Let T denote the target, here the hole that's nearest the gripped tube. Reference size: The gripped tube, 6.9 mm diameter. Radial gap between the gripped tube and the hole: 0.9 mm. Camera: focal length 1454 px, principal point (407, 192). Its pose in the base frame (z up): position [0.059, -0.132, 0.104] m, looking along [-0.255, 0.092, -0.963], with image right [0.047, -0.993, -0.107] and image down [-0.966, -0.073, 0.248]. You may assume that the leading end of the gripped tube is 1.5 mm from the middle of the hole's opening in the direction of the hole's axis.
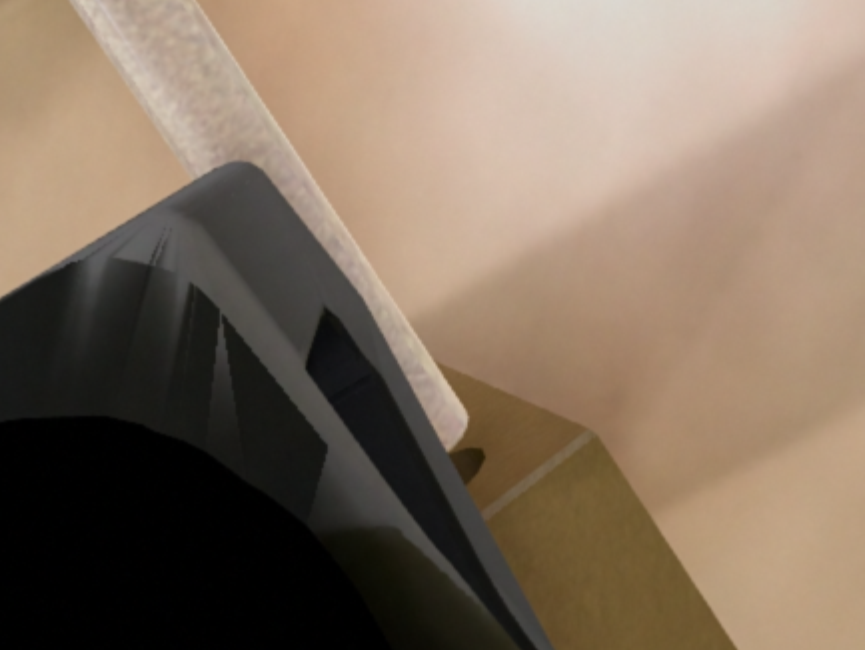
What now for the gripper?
Swing the gripped tube's rear end 4.8° further from the camera, pivoting on its leading end. Move the gripped tube 1.6 mm to the left and 3.1 mm nearer to the camera. Then push it straight in.
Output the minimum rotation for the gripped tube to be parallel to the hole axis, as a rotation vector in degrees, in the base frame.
[-3, 4, 2]
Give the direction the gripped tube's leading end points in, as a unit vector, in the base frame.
[-0.82, -0.56, -0.08]
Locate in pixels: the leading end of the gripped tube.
(431, 444)
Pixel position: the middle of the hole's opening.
(432, 486)
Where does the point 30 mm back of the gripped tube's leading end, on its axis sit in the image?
(197, 95)
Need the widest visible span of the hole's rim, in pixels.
125 px
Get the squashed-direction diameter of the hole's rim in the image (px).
40 px
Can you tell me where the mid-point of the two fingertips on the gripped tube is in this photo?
(278, 244)
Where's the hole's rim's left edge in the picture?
(381, 522)
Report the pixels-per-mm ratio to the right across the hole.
14.4
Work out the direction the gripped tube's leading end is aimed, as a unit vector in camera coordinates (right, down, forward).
[0.53, 0.82, 0.23]
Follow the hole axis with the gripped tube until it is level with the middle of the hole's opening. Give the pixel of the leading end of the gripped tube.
(443, 461)
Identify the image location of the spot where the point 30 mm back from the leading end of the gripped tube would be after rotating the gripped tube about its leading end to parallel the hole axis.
(195, 94)
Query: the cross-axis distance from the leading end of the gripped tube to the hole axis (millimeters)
3.4 mm
